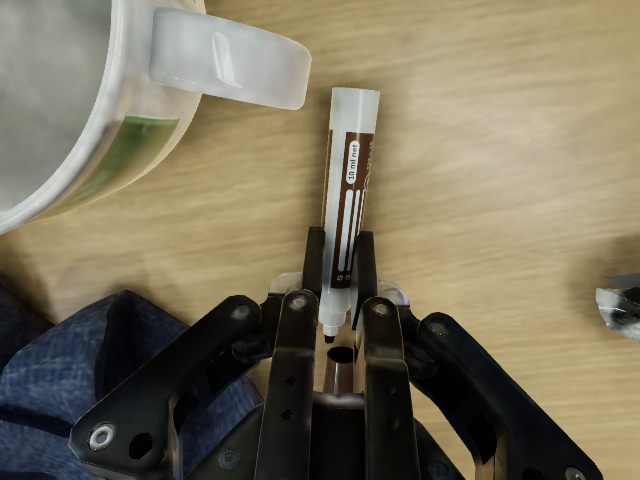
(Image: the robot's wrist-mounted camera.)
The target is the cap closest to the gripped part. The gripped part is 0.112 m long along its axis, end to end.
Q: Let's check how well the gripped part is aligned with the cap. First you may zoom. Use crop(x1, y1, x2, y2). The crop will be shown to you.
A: crop(270, 270, 380, 380)
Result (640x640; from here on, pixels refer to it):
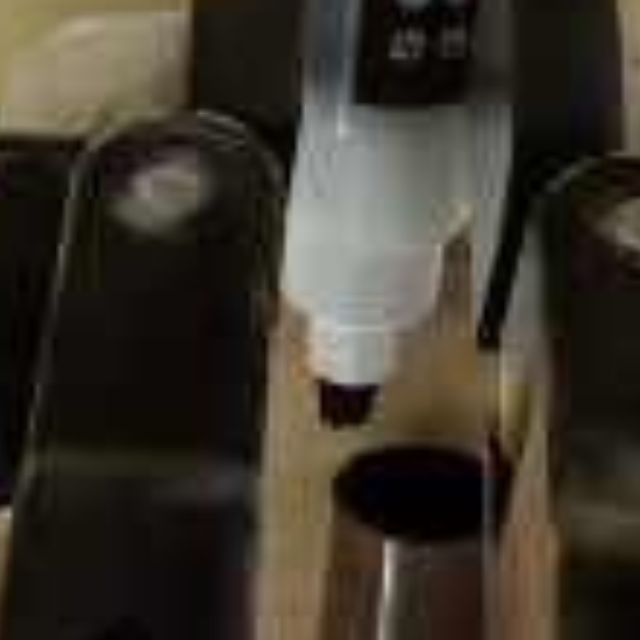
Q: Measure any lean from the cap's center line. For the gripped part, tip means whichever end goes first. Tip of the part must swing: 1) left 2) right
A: 2
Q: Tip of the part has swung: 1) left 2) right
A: 1
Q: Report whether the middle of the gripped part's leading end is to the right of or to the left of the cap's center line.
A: left
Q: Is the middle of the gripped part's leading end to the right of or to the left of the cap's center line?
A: left
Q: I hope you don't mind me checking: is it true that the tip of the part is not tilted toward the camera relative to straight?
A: Yes
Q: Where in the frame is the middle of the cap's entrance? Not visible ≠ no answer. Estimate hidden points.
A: (423, 491)
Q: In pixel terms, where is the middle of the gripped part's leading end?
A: (346, 431)
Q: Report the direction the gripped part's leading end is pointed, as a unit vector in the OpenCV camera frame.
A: [-0.09, 0.95, 0.31]
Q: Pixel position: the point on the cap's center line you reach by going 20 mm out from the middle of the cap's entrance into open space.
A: (435, 267)
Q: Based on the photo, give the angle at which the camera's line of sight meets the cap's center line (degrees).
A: 58
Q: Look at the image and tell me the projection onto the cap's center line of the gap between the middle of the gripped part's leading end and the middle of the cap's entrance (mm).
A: 4.8
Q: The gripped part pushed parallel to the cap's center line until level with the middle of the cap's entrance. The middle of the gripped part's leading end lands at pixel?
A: (344, 484)
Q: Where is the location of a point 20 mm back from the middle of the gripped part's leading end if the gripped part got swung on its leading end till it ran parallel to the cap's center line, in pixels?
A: (355, 205)
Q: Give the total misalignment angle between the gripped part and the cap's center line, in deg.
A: 4
